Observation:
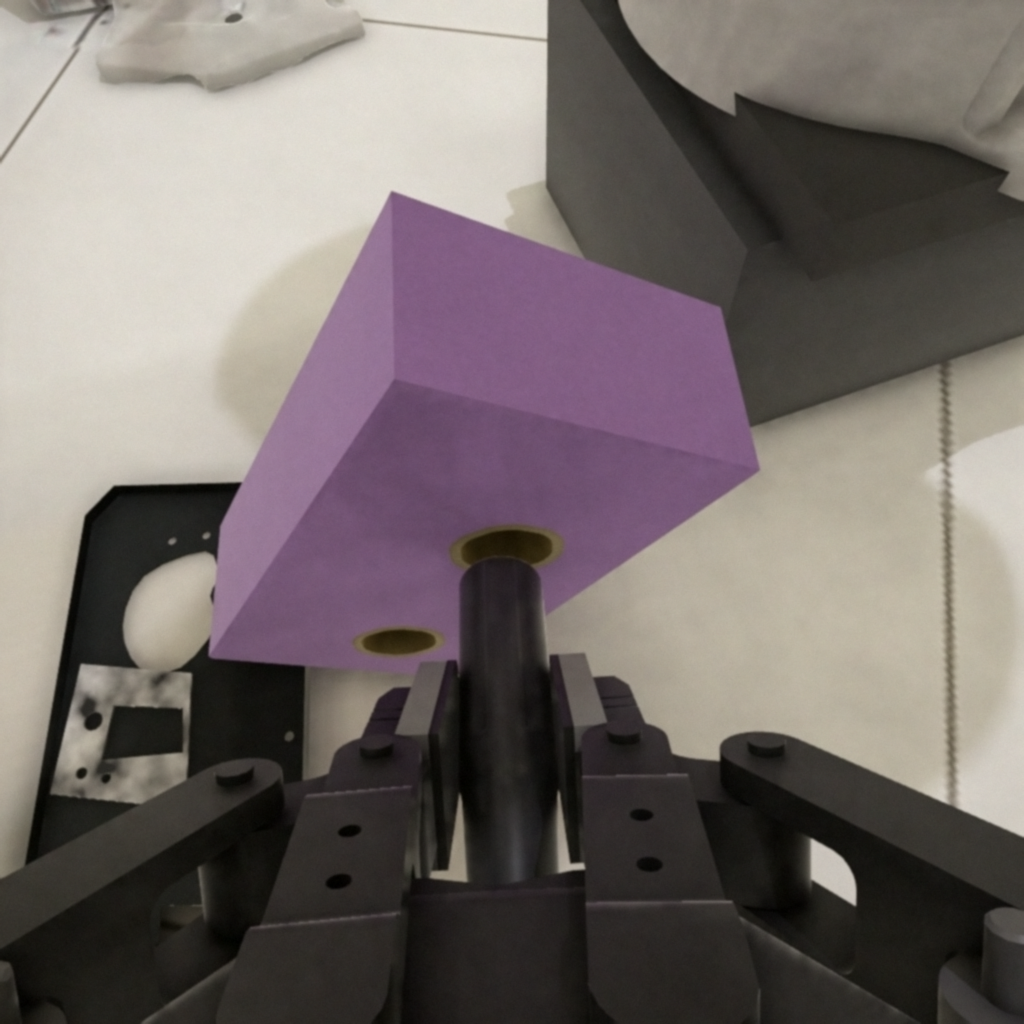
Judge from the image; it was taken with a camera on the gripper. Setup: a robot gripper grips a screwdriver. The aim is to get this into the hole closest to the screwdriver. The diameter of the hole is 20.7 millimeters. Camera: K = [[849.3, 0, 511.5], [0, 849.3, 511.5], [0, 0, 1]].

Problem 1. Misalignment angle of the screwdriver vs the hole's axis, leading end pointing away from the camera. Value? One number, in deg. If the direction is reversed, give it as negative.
+16

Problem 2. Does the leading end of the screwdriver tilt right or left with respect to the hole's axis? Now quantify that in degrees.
Right, 1 deg

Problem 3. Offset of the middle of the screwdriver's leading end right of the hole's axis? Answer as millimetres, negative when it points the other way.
-1.9

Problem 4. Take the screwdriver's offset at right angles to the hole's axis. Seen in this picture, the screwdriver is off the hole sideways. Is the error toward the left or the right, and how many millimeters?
Toward the left, 1.9 mm

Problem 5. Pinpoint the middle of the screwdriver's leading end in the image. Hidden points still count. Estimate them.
[500, 575]

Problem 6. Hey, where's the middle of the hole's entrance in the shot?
[506, 550]

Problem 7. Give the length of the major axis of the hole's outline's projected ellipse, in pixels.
93 px

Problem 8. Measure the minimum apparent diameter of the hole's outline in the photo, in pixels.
40 px

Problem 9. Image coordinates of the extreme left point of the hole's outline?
[459, 554]

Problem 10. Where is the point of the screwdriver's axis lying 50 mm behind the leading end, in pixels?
[509, 796]

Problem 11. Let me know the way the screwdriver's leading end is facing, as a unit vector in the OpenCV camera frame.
[-0.04, -0.73, 0.69]

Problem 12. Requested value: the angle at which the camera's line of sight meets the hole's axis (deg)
65 deg

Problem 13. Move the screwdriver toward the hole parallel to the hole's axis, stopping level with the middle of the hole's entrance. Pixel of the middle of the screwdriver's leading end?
[498, 551]
